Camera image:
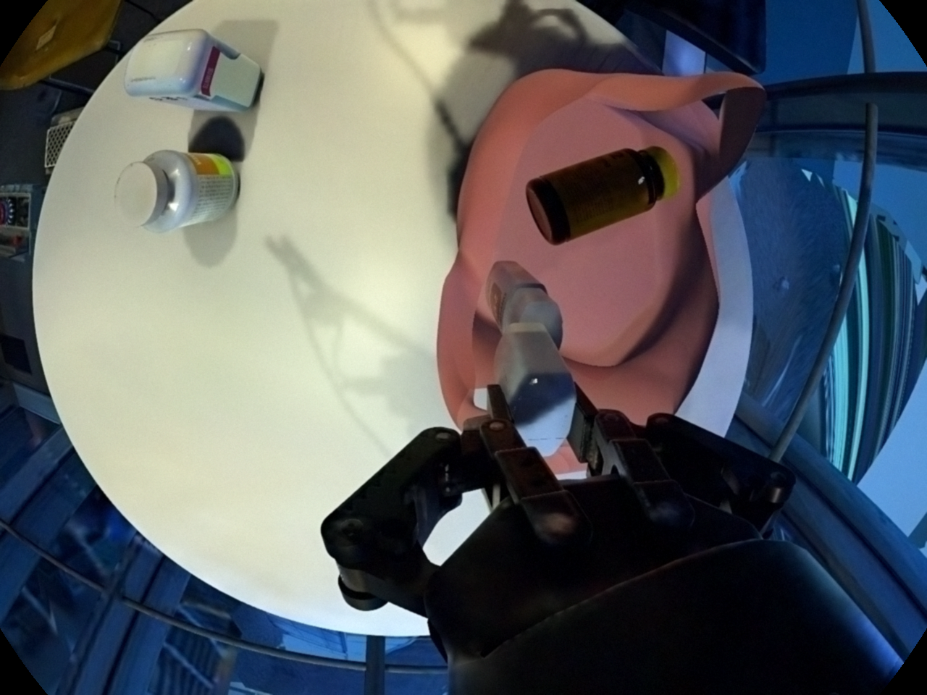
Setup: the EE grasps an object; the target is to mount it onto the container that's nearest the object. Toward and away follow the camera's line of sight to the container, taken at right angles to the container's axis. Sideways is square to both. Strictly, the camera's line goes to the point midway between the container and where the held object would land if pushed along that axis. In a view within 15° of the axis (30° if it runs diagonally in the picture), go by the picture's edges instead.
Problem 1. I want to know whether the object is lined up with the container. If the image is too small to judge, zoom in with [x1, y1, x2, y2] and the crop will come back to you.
[400, 240, 610, 450]
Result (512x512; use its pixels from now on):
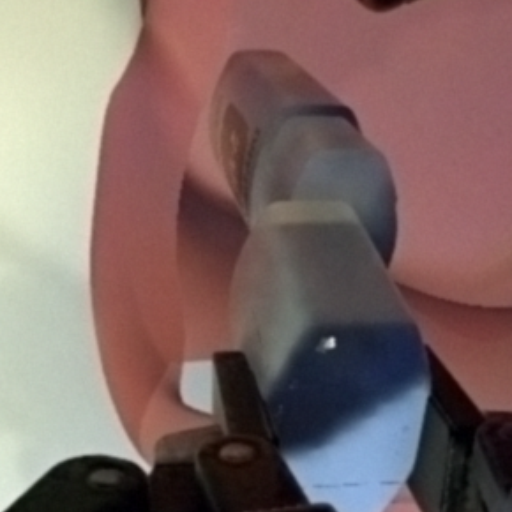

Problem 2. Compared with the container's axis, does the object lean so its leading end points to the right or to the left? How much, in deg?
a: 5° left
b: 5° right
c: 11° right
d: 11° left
b

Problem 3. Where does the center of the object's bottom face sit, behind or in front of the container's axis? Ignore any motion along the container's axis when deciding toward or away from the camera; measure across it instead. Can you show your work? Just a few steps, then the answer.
Leading end at (299, 299), container at (340, 239)
Gap along the axis ≈ 8.7 mm
Pushed straight on, it lands at (290, 281)
Its miss has a component of 10.4 px away from the viewer
Scale that way ≈ 4.11 px/mm
Offset = 10.4 / 4.11 = 2.5 mm
Answer: behind

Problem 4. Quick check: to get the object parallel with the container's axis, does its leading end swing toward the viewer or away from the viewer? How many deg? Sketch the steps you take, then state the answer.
Leading end at (299, 299)
30 mm back along its center line: (328, 387)
If it were straight, that would be at (336, 373)
The difference has a component of 8.1 px away from the viewer
At about 4.54 px/mm, that's 8.1 / 4.54 = 1.8 mm
Its rear end leans asin(1.8 / 30) = 3° that way, so its leading end points toward the viewer
Answer: away, 3°
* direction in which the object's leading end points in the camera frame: [-0.04, -0.49, 0.87]
